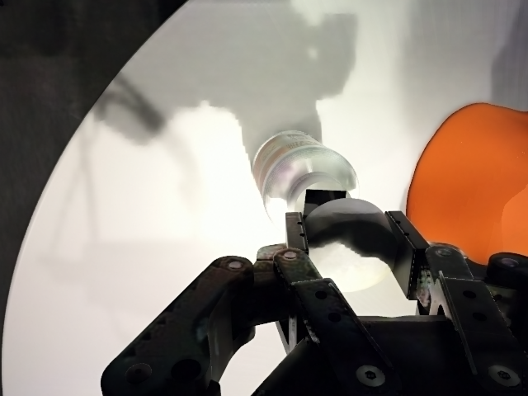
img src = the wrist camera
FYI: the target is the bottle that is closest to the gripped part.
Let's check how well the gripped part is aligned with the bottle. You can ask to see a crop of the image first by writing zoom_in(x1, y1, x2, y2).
zoom_in(240, 150, 410, 320)
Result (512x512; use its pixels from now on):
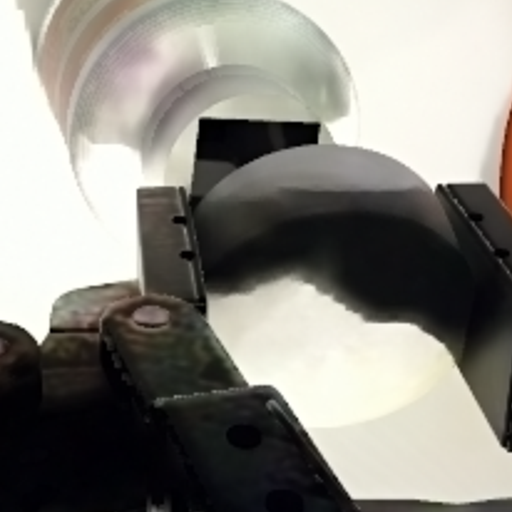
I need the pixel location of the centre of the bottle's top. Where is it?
[252, 180]
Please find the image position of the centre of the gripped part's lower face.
[312, 256]
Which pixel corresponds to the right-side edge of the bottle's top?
[341, 176]
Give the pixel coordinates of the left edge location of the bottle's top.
[162, 184]
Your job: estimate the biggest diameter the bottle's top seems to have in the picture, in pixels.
182
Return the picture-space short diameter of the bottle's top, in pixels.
163
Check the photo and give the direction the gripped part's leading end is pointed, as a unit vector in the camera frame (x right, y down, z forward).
[0.01, -0.54, 0.84]
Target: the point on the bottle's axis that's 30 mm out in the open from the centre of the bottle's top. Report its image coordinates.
[308, 250]
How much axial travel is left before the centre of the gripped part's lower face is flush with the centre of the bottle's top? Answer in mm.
29.0 mm
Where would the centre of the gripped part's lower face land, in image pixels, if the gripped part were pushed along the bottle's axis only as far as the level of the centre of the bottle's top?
[257, 188]
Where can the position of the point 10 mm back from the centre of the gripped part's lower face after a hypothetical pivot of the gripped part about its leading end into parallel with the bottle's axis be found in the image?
[335, 285]
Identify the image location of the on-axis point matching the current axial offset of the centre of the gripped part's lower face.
[306, 247]
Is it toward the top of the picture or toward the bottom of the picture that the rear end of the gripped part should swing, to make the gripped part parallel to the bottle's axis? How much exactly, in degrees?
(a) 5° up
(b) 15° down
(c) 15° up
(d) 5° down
c
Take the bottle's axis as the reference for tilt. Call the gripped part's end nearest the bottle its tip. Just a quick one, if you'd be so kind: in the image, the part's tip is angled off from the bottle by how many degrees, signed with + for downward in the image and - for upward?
-15°
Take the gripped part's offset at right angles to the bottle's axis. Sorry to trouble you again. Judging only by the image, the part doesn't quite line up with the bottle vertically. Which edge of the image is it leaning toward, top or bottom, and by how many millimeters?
Bottom, 1.4 mm
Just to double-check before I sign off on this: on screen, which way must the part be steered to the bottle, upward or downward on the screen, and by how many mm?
Upward, 1.4 mm
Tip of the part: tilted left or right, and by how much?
Right by 7°
